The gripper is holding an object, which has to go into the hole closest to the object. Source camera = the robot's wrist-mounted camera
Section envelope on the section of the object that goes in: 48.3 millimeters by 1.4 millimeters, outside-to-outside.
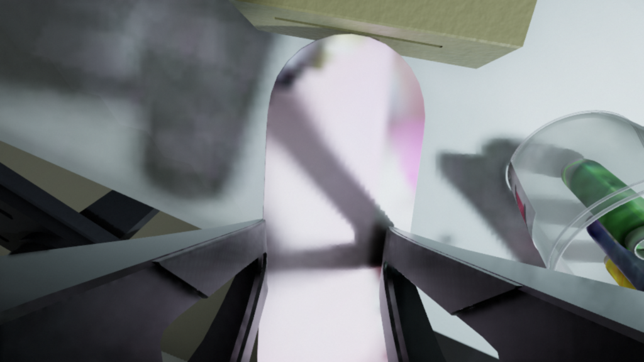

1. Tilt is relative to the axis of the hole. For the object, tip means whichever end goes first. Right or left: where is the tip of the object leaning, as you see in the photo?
left
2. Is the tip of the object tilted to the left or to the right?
The tip is tilted to the left.
